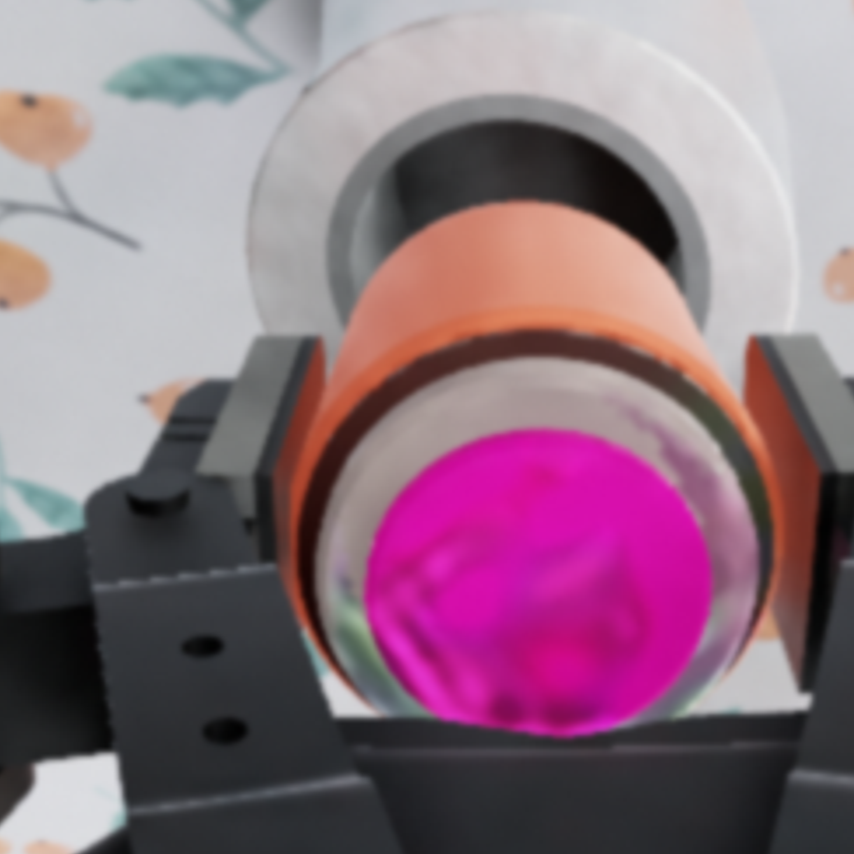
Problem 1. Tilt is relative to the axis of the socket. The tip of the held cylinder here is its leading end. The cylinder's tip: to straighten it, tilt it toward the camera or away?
Toward, by 15.3°.
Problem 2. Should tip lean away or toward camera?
toward
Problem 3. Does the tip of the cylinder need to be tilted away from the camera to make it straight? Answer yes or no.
no
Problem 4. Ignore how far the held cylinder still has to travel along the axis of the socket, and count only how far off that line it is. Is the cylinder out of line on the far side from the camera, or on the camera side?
On the camera side, 4 mm.
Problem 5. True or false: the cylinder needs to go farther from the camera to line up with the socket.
True
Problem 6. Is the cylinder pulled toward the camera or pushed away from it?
pulled
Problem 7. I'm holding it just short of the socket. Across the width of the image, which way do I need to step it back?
To the left.
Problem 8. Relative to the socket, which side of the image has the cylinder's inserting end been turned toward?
Left
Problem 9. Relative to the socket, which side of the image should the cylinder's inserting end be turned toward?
Right
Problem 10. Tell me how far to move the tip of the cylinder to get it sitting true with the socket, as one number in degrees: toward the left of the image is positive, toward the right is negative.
-4.6°
